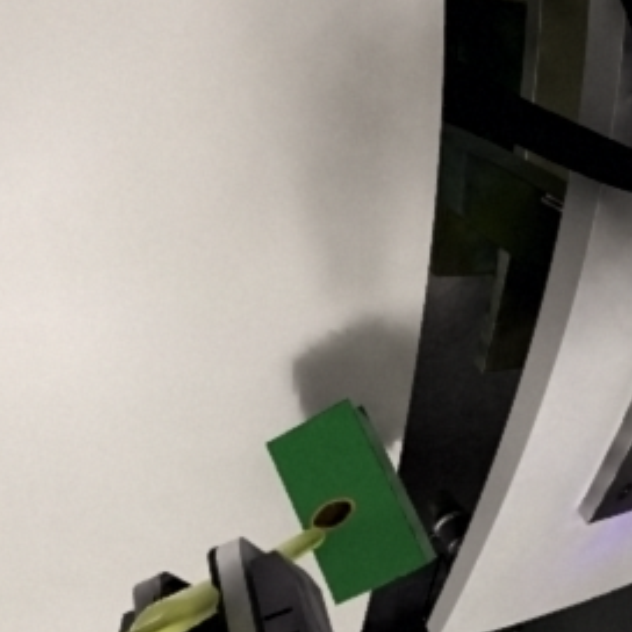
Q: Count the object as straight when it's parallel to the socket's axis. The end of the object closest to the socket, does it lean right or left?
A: It leans left.

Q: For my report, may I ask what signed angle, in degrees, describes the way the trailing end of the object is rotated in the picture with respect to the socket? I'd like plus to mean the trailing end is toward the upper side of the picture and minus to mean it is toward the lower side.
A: -7°

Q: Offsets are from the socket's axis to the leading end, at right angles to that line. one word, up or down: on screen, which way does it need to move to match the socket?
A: up
